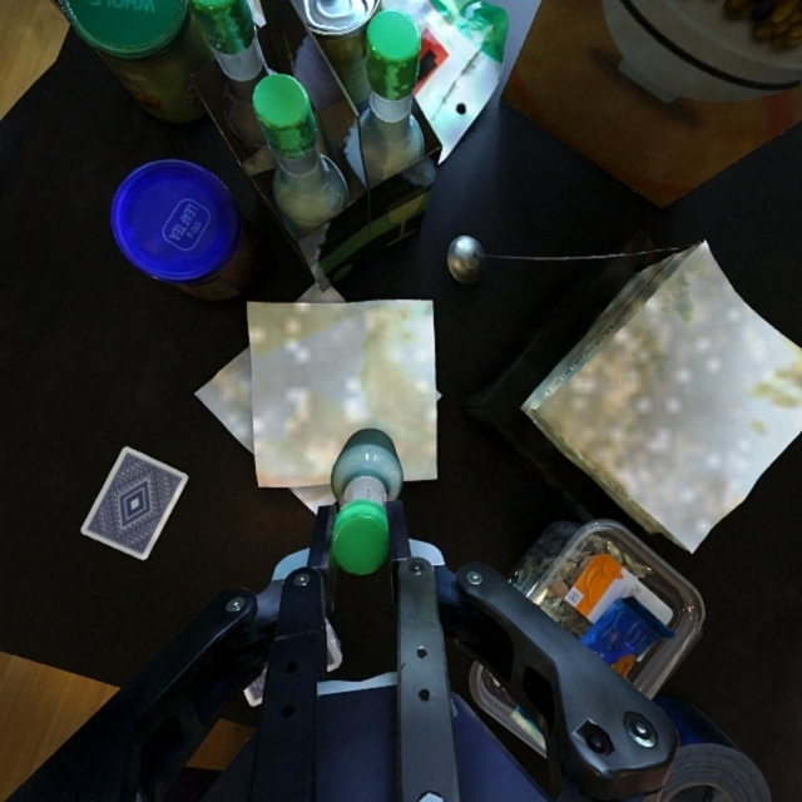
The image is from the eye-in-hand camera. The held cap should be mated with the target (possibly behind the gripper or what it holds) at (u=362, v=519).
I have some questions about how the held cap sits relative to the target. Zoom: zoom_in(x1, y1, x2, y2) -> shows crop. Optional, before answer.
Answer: zoom_in(300, 450, 430, 580)
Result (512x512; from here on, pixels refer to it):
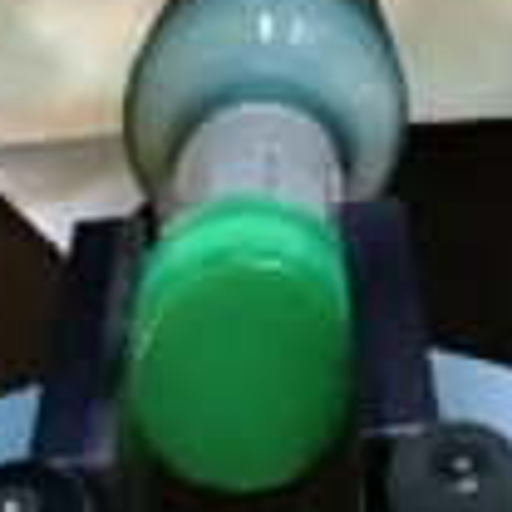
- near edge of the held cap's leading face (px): (258, 191)
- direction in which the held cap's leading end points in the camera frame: [-0.08, -0.03, 1.00]
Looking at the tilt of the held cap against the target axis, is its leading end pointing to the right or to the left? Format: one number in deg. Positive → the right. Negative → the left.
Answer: 0
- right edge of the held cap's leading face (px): (357, 306)
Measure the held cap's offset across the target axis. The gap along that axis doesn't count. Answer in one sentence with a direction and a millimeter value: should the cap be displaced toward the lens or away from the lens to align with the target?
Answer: It should be displaced 2 mm toward the lens.
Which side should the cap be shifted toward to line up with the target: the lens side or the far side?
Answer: the lens side
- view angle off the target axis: 21°
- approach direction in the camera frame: [-0.08, -0.03, 1.00]
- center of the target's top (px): (249, 272)
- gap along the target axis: 2 mm
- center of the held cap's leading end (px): (248, 299)
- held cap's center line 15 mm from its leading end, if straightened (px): (243, 357)
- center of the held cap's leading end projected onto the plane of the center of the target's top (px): (249, 292)
